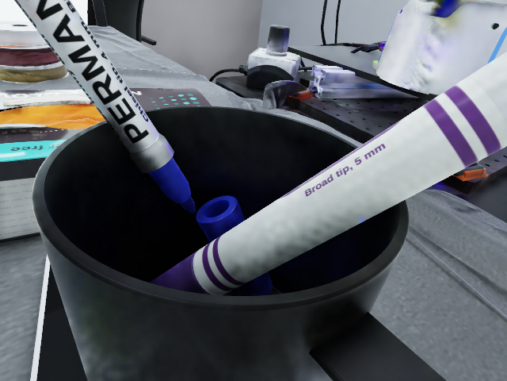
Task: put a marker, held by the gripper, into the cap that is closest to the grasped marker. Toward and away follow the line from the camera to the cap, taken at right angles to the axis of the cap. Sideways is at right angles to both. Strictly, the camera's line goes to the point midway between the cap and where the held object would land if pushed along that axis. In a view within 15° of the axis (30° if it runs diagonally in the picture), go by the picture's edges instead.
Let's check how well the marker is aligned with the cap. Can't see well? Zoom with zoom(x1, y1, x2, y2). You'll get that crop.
zoom(120, 110, 270, 260)
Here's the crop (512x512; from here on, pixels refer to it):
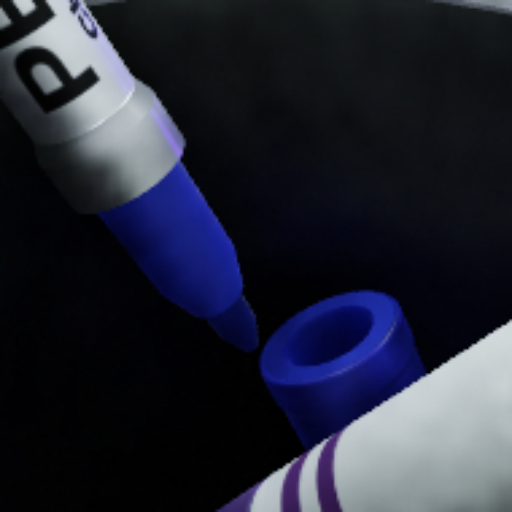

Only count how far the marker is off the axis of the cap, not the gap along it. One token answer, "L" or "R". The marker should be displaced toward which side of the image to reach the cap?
R

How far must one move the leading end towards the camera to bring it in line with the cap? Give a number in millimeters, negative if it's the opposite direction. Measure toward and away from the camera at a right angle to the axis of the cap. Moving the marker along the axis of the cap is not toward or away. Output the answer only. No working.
-0.8

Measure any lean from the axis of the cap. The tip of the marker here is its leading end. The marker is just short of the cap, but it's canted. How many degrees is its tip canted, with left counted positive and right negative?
-5°

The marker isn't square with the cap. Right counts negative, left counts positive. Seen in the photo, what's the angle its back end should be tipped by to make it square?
-5°

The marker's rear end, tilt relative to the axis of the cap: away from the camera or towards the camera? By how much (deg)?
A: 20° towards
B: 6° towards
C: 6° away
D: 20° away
B

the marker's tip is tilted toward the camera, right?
no
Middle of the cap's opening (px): (328, 334)
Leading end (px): (252, 346)
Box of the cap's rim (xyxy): [286, 306, 370, 364]
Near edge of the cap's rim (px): (340, 355)
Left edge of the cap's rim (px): (287, 356)
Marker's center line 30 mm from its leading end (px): (82, 107)
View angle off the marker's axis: 56°
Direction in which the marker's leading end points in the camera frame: [0.38, 0.72, 0.59]
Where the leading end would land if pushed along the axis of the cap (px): (265, 371)
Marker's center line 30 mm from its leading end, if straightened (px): (108, 81)
